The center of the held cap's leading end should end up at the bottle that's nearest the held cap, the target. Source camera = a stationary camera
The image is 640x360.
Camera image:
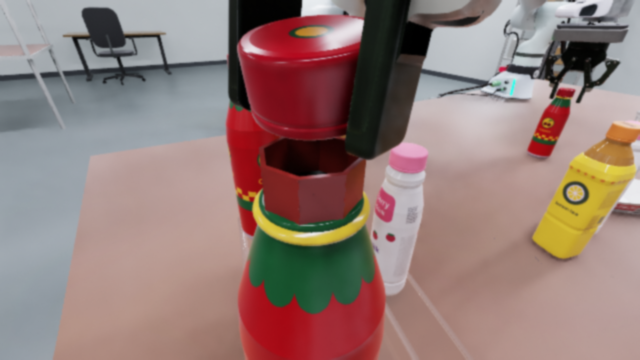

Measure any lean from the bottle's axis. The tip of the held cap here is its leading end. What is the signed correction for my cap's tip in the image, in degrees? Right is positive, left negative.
-5°
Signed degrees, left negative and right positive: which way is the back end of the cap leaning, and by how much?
-5°
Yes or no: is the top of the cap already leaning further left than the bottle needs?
yes
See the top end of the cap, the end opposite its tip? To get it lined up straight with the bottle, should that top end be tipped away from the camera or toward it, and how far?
Away from the camera, 11 degrees.
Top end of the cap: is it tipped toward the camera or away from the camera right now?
toward
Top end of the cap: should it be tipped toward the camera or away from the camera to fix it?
away
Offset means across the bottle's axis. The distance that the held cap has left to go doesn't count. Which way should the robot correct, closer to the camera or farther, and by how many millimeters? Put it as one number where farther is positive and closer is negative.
-6.6 mm
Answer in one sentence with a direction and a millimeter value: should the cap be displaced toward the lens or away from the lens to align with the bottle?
It should be displaced 6.6 mm toward the lens.
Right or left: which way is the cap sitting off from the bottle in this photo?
right
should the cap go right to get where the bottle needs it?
no
